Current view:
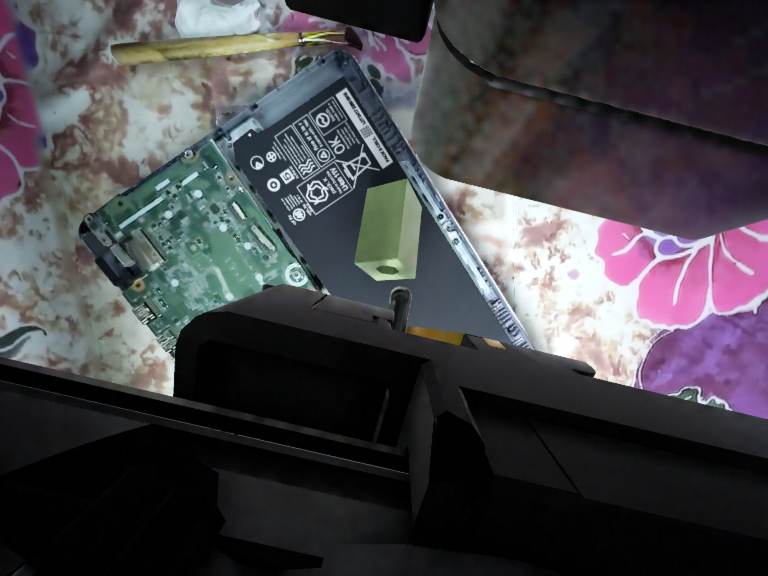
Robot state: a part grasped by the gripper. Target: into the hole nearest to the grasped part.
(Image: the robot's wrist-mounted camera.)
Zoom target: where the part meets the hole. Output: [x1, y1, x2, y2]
[350, 250, 460, 360]
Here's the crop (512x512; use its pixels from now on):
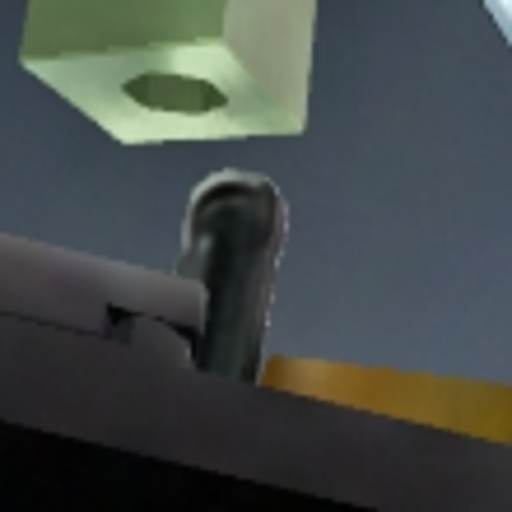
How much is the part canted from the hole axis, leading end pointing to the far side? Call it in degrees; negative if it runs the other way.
6
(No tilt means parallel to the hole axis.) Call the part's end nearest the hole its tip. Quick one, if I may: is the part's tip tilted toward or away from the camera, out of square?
Away
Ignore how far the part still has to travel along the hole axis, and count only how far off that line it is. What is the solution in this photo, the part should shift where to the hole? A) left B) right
A
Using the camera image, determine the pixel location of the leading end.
(244, 182)
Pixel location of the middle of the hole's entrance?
(174, 94)
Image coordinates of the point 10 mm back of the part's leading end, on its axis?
(226, 272)
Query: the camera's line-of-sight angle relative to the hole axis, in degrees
67
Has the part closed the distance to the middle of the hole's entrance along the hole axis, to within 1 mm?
no
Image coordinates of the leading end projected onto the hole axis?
(163, 178)
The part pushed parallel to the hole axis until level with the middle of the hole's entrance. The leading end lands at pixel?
(253, 96)
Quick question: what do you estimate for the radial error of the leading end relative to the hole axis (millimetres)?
8.5
